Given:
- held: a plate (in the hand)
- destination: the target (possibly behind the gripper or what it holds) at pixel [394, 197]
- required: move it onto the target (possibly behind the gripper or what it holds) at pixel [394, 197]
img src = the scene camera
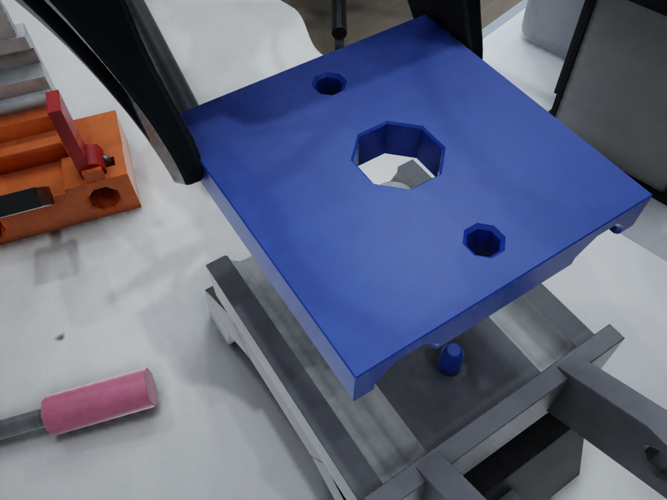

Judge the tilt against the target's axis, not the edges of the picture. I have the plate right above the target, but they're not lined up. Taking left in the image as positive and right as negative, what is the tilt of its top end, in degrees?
-2°
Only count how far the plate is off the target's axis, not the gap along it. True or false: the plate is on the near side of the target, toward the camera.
False
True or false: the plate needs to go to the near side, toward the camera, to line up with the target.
True
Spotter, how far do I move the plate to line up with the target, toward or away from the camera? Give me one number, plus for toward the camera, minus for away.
+2.7 mm
